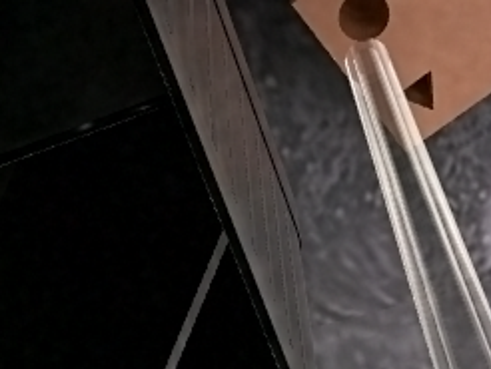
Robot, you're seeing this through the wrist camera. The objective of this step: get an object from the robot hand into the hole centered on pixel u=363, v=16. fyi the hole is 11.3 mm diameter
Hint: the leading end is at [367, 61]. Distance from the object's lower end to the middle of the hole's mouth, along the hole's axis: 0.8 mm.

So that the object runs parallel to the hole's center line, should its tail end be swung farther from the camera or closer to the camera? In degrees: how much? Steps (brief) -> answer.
Leading end at [367, 61]
50 mm back along its center line: [391, 131]
If it were straight, that would be at [381, 162]
The difference has a component of 28.2 px closer to the camera
At about 4.66 px/mm, that's 28.2 / 4.66 = 6.1 mm
Its tail end leans asin(6.1 / 50) = 7° that way, so its leading end points farther from the camera
=> Farther, 7°

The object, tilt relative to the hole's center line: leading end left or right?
Left

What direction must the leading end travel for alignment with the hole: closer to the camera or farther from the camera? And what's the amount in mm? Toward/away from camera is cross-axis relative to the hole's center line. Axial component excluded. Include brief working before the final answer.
Leading end at [367, 61], hole at [363, 16]
Gap along the axis ≈ 0.8 mm
Pushed straight in, it lands at [366, 59]
Its miss has a component of 43.5 px farther from the camera
Scale that way ≈ 4.36 px/mm
Offset = 43.5 / 4.36 = 10.0 mm
=> Closer, 10.0 mm
